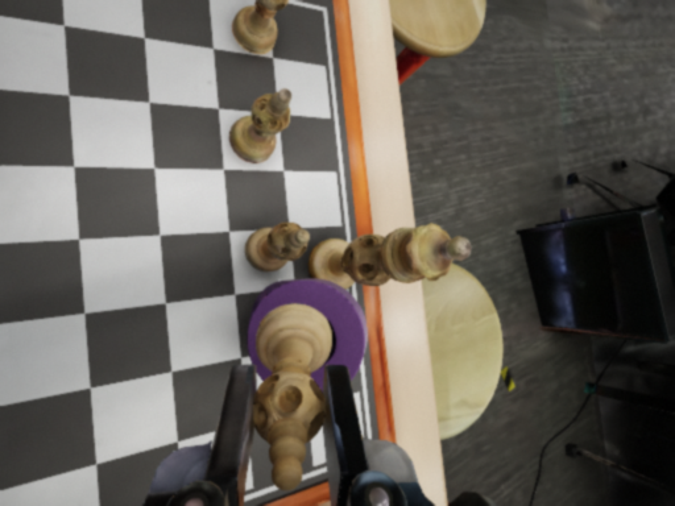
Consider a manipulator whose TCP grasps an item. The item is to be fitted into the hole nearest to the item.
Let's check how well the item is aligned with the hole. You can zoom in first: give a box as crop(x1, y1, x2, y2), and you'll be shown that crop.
crop(150, 180, 440, 470)
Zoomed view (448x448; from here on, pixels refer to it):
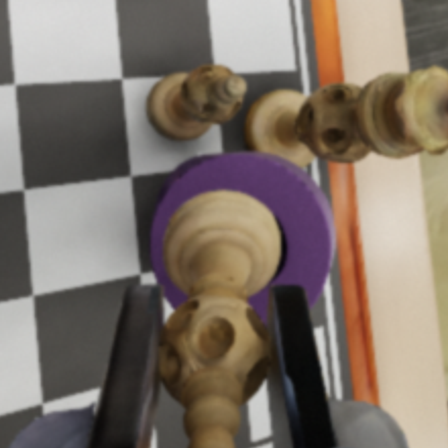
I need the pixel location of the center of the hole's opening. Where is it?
(238, 247)
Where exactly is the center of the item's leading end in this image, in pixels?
(223, 237)
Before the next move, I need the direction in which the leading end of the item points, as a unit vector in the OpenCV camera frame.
[-0.07, -0.31, 0.95]
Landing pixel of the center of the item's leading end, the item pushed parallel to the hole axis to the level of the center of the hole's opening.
(251, 216)
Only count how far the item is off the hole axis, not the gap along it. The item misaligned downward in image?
No
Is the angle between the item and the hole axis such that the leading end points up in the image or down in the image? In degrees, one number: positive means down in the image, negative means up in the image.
-20
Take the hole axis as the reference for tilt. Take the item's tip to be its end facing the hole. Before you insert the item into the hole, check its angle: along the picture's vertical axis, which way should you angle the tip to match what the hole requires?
Down
